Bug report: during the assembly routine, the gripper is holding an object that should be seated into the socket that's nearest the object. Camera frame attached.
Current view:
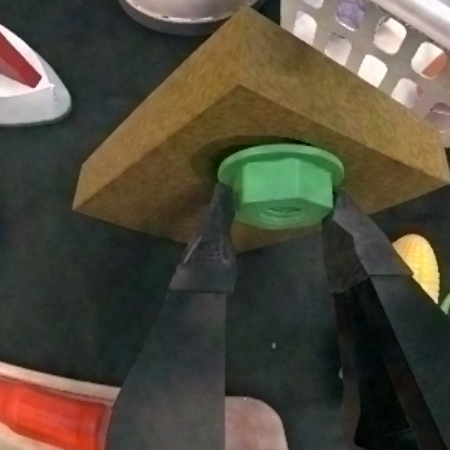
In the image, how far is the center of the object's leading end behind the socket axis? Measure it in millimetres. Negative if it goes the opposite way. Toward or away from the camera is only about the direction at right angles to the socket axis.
1
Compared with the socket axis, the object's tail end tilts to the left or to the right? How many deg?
Right, 1°
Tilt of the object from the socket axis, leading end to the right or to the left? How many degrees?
Left, 1°
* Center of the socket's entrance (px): (261, 169)
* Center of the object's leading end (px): (280, 173)
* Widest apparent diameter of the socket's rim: 142 px
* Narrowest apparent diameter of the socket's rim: 59 px
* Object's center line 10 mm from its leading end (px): (282, 206)
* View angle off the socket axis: 65°
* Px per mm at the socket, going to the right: 3.6
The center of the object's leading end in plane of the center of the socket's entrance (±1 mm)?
Yes
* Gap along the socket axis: 1 mm
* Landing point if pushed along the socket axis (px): (280, 170)
